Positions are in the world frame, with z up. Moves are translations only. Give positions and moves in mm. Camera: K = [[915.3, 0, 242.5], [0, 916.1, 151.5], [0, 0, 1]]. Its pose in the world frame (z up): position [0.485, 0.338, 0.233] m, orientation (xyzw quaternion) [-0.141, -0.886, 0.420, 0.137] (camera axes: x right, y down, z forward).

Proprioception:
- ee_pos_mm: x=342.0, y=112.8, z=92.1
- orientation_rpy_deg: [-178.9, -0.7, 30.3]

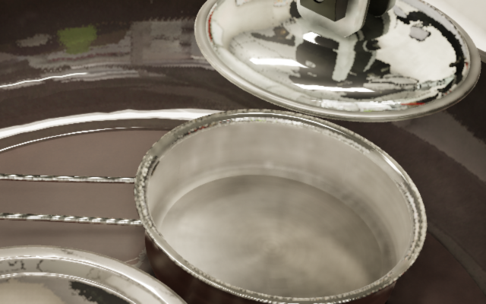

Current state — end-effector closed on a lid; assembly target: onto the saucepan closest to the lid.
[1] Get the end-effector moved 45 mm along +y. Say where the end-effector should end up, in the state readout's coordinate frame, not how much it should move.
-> x=342.0, y=157.8, z=92.1
